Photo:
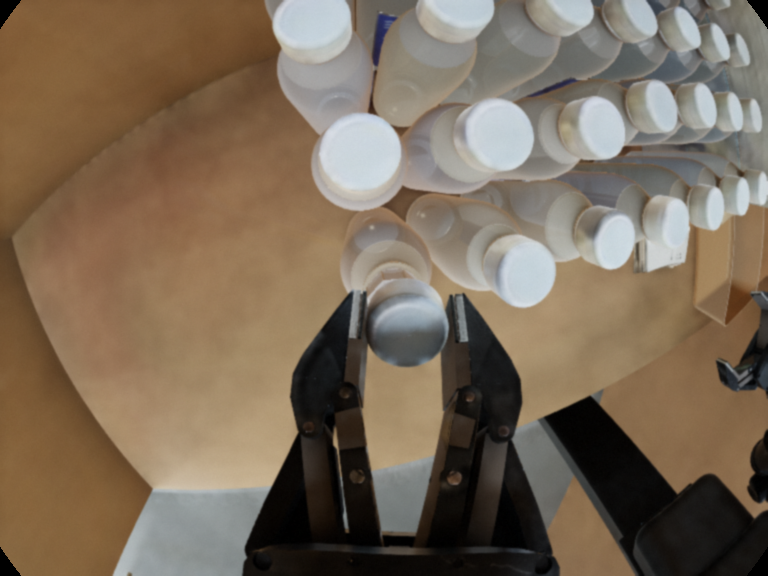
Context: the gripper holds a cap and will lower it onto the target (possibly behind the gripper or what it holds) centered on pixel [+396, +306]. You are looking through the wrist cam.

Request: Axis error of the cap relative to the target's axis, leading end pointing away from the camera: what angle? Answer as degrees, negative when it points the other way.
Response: -1
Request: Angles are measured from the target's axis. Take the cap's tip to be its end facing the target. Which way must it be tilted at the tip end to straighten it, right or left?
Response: left
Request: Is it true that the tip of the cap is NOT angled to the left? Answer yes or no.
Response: yes
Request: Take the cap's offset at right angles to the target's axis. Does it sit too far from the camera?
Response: Yes.
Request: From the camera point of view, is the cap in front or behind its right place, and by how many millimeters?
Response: Behind, 2 mm
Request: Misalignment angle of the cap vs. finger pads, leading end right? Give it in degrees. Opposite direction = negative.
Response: -1
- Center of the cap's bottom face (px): (405, 313)
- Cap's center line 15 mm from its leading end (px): (407, 331)
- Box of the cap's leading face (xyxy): [367, 277, 443, 346]
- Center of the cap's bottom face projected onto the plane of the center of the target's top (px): (404, 309)
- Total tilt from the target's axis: 6 degrees
